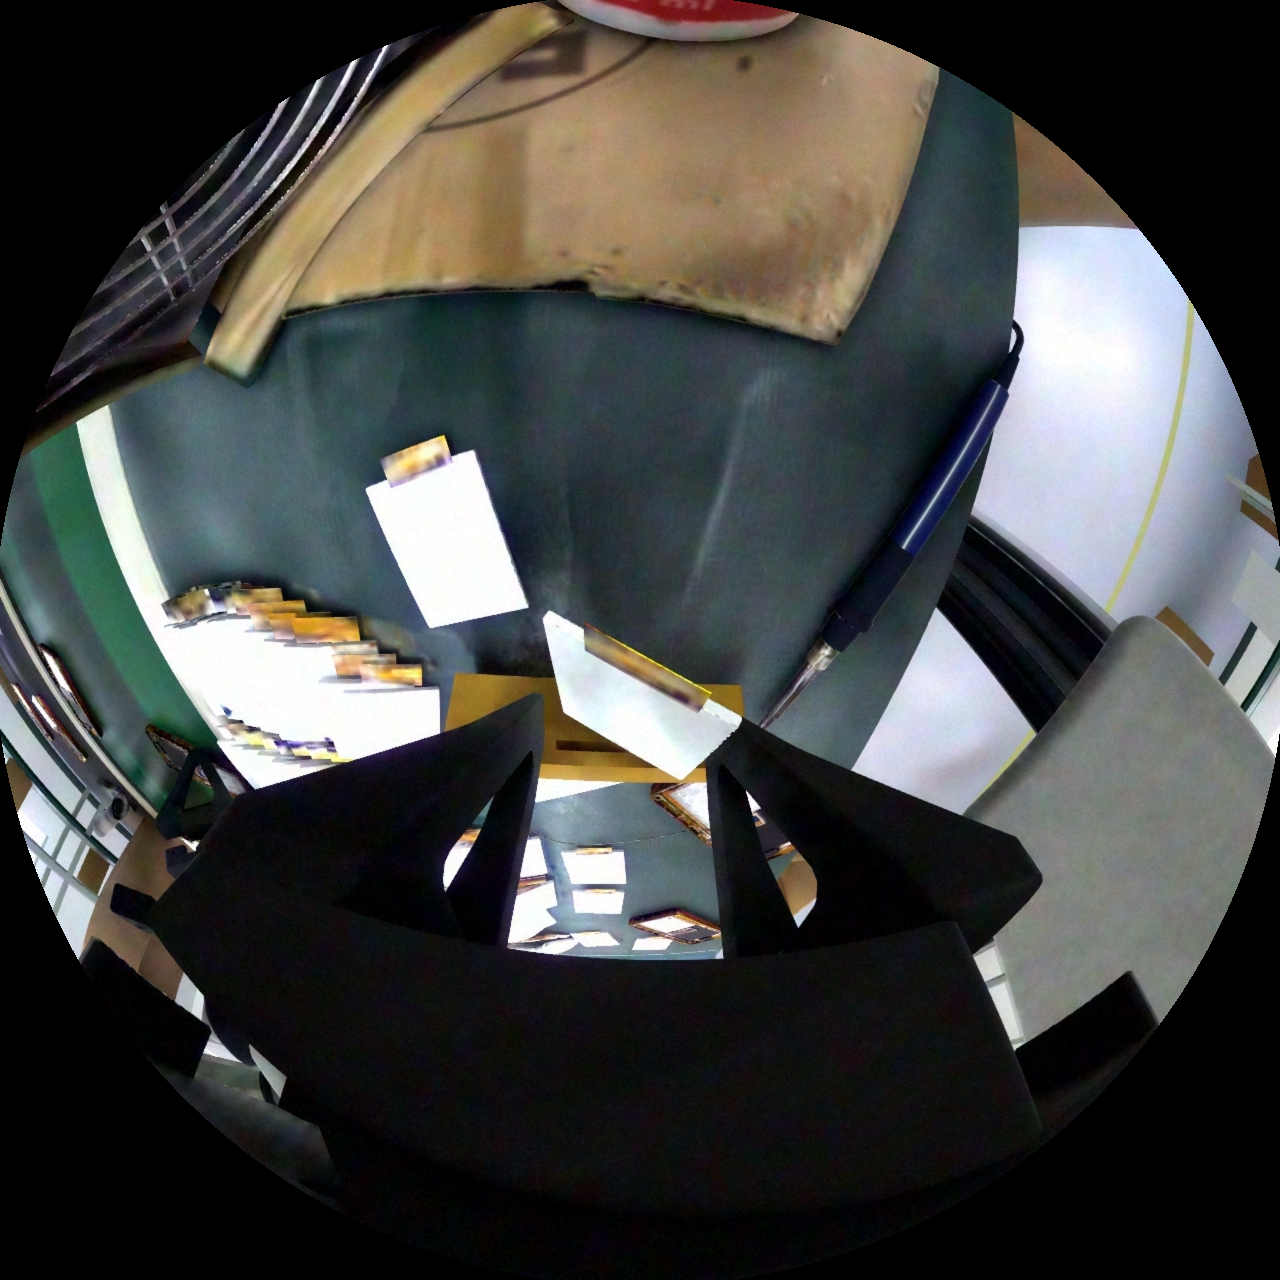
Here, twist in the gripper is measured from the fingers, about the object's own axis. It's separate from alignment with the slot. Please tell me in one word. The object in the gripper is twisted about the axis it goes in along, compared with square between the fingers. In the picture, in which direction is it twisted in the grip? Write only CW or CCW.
CW
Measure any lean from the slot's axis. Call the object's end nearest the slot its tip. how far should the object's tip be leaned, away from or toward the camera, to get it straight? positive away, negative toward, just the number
-6°
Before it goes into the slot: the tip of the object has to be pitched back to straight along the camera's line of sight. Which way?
Toward the lens
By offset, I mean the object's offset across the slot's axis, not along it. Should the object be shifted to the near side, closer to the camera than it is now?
No
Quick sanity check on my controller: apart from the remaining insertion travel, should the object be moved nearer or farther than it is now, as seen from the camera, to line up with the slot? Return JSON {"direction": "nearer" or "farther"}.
{"direction": "farther"}
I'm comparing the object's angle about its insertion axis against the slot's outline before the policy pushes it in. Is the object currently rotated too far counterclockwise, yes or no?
No.
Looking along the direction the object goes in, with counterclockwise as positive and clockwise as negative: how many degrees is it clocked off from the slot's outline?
-30°
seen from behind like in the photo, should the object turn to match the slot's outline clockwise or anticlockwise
anticlockwise
